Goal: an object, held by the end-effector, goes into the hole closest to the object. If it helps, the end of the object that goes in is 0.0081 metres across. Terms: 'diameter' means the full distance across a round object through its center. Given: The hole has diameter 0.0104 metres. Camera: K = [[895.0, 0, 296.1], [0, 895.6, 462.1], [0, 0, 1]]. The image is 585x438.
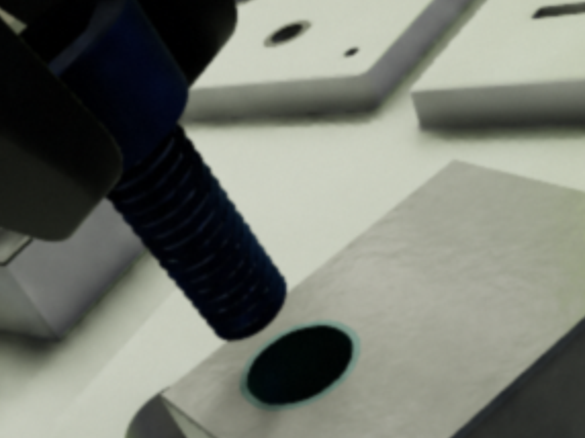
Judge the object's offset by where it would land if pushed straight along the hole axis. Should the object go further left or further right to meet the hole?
right
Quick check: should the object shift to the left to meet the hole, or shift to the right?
It should shift to the right.
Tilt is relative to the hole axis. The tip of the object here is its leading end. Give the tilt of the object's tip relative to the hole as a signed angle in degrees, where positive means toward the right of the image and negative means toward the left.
+7°
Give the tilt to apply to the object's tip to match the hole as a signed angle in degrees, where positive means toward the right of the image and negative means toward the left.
-7°
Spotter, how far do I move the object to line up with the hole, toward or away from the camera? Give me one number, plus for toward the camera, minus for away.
+4.3 mm
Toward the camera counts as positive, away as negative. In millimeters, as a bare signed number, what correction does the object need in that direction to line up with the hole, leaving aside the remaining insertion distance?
4.3
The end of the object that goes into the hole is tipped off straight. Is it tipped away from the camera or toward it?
away
